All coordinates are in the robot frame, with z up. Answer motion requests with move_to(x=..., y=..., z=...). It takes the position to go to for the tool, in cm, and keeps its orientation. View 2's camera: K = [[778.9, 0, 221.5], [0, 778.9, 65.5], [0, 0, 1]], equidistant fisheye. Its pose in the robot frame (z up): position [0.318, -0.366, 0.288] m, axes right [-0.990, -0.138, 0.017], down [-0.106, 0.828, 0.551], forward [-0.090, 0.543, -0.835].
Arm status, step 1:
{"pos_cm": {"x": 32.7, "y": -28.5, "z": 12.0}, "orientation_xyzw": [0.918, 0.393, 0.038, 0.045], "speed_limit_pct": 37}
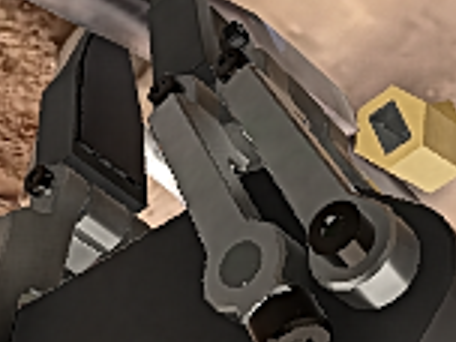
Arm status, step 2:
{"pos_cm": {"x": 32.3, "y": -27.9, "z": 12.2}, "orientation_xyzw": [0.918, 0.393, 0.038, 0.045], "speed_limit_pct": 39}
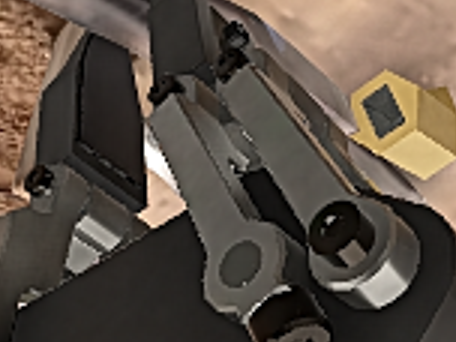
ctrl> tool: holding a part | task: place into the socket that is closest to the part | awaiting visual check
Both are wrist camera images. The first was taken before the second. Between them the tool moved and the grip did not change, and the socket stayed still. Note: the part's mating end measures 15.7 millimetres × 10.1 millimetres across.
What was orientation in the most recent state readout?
[0.918, 0.393, 0.038, 0.045]
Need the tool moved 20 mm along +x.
move_to(x=34.3, y=-27.9, z=12.2)
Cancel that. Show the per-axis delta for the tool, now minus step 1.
{"x": -0.4, "y": 0.6, "z": 0.2}
